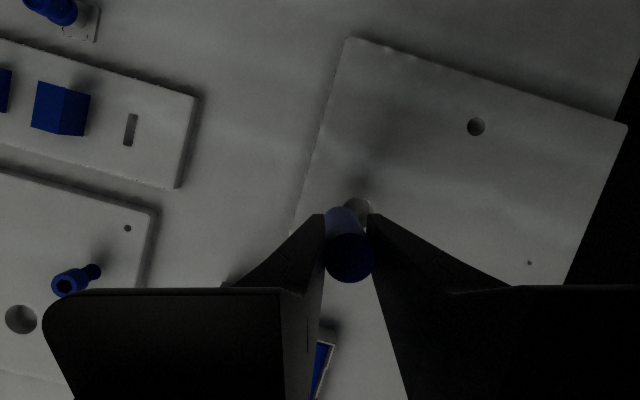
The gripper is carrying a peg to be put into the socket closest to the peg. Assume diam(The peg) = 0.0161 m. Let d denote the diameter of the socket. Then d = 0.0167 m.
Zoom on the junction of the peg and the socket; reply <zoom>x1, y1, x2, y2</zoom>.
<zoom>260, 150, 400, 290</zoom>
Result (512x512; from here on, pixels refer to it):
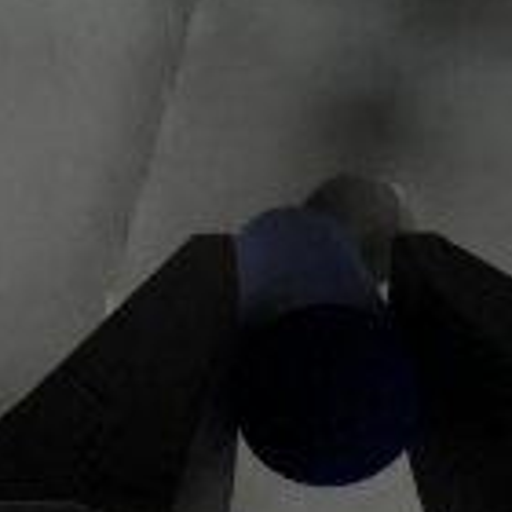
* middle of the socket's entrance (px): (357, 230)
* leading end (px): (290, 267)
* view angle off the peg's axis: 13°
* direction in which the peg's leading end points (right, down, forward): [0.00, -0.15, 0.99]

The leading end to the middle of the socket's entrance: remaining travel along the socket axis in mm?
Can't tell exactly from nearly end-on: roughly 8 to 26 mm. A look from the side would help.
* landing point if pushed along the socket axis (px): (281, 241)

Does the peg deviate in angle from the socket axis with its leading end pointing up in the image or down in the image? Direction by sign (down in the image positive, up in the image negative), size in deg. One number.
0
